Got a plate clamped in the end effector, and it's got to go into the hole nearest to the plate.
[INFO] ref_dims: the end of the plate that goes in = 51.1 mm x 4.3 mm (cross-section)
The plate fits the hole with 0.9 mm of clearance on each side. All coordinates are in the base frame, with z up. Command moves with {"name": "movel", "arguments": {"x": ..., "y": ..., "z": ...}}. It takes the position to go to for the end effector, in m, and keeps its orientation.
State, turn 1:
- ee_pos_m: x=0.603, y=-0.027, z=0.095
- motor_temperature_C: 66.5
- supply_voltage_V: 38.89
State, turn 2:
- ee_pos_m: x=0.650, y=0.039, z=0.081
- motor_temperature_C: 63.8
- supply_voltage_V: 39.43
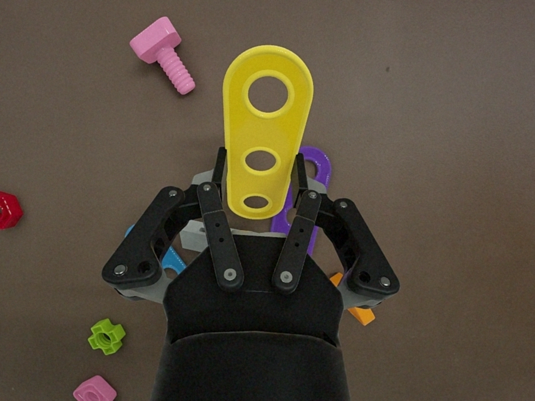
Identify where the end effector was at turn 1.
x=0.603, y=-0.027, z=0.095
